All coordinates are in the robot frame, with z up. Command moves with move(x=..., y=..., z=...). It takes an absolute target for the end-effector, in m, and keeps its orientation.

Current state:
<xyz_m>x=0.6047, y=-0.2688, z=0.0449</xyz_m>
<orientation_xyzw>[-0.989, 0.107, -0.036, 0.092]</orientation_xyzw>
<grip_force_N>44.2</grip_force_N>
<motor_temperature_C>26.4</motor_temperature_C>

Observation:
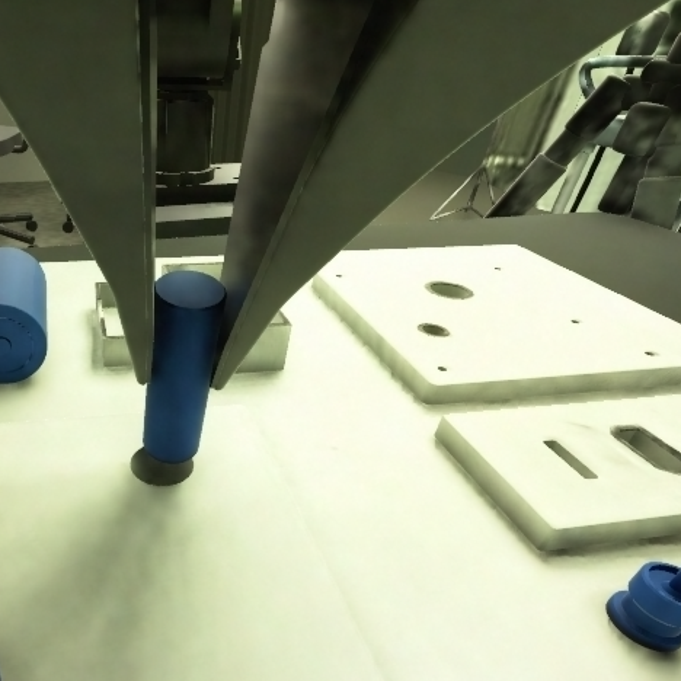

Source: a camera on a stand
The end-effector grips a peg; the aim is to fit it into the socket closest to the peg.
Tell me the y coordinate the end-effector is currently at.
-0.2688
